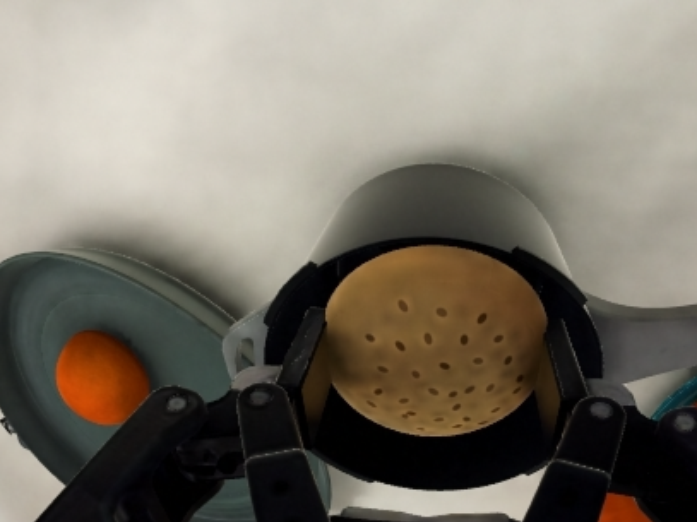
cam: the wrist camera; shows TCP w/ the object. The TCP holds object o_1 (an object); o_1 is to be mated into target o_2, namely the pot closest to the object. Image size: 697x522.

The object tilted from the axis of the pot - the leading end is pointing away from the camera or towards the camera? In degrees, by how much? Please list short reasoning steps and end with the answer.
Leading end at (434, 339)
20 mm back along its center line: (430, 387)
If it were straight, that would be at (432, 383)
The difference has a component of 4.6 px away from the camera
At about 2.71 px/mm, that's 4.6 / 2.71 = 1.7 mm
Its back end leans asin(1.7 / 20) = 5° that way, so its leading end points towards the camera
Final answer: 5° towards
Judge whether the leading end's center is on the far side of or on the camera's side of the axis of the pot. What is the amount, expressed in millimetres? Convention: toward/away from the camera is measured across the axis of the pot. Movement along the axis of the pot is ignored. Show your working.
Leading end at (434, 339), pot at (432, 389)
Gap along the axis ≈ 4.3 mm
Pushed straight in, it lands at (435, 330)
Its miss has a component of 58.9 px towards the camera
Scale that way ≈ 2.39 px/mm
Offset = 58.9 / 2.39 = 24.6 mm
Final answer: 24.6 mm to the camera's side
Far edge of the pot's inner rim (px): (426, 487)
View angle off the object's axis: 42°
